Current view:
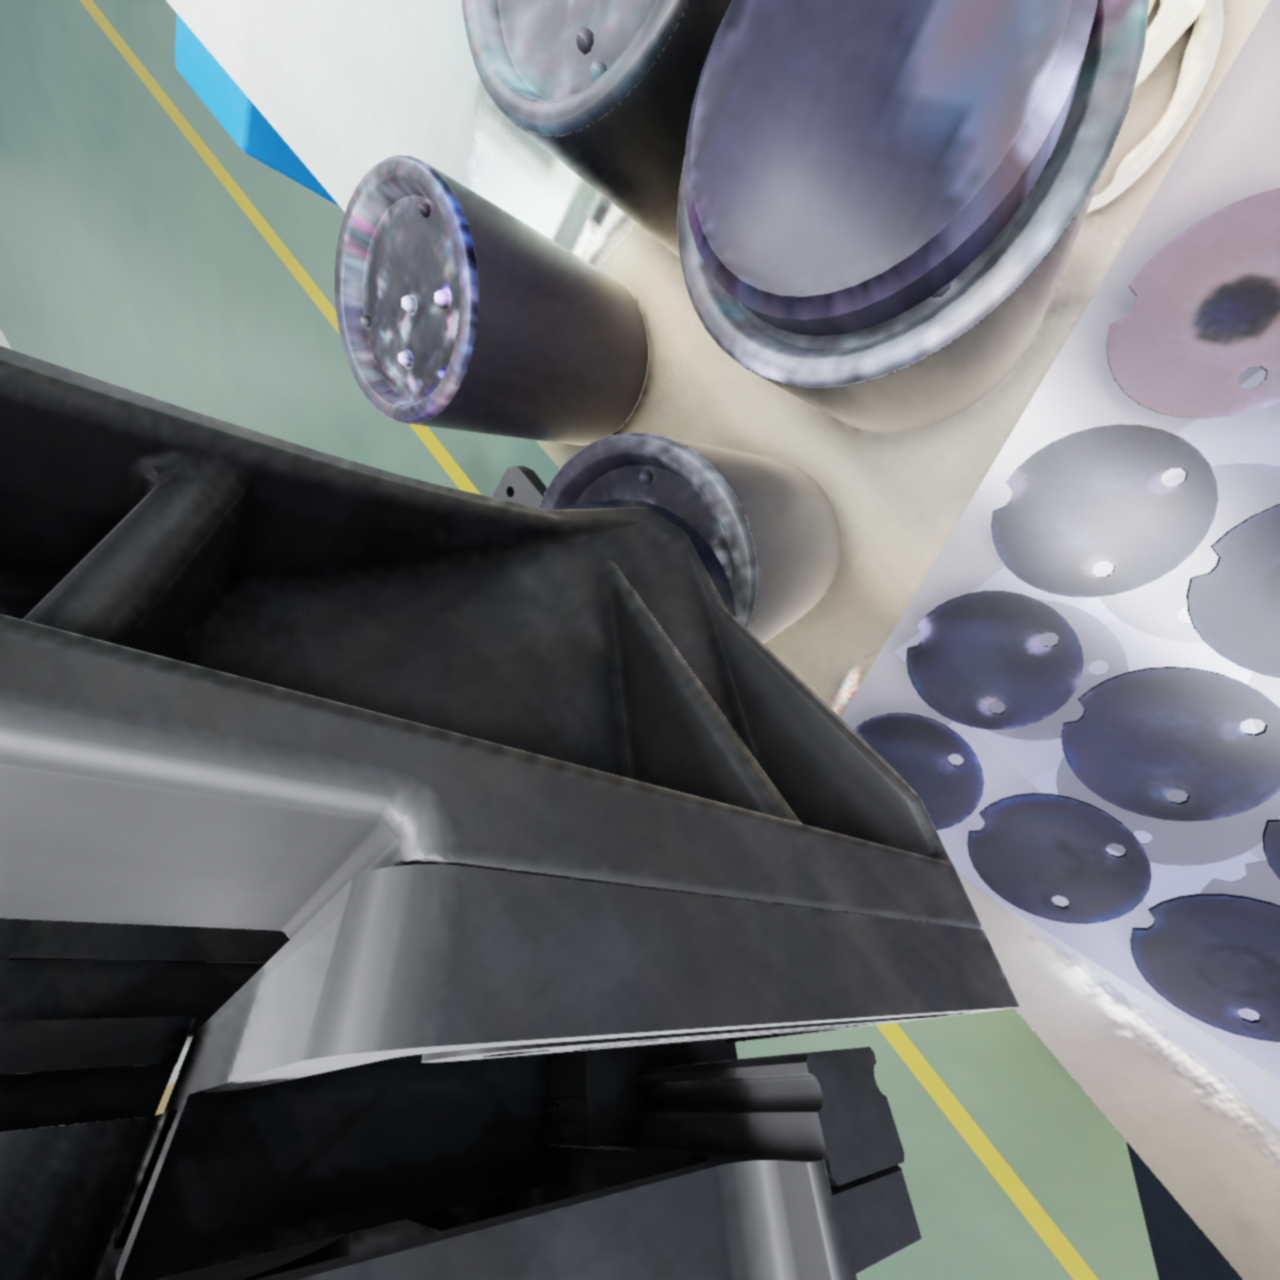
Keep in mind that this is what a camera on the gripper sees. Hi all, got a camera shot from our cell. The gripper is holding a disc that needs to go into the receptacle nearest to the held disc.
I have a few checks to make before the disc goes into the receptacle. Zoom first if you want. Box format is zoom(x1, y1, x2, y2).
zoom(310, 410, 820, 920)
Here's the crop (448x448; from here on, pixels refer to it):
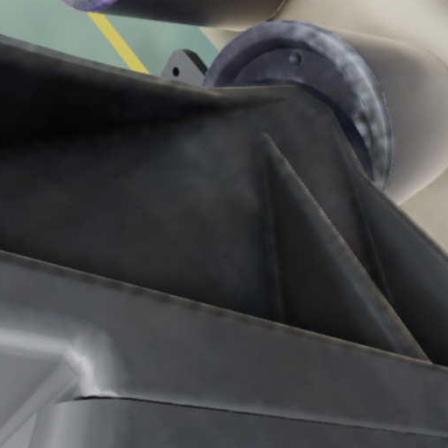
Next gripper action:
Swing the disc's tail end 5 degrees toward the top of the picture and 3 degrees to the far side, pivoting on its leading end. Move the disc 10.1 mm toward the top of the picture and 1.7 mm to the far side. Then push it straight in.
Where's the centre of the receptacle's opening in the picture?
x=276, y=146
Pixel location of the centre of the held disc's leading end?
x=279, y=180
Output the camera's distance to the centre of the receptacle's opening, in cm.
13.4 cm
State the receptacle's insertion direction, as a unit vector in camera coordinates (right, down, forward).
[0.54, -0.23, 0.81]
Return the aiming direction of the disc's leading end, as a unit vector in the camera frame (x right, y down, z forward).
[0.48, -0.30, 0.82]
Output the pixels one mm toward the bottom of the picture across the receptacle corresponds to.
3.3
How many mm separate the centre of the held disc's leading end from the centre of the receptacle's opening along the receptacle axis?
5.7 mm
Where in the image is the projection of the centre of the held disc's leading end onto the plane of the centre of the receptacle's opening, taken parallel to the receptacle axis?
x=289, y=176
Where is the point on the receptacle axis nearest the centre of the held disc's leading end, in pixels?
x=265, y=148
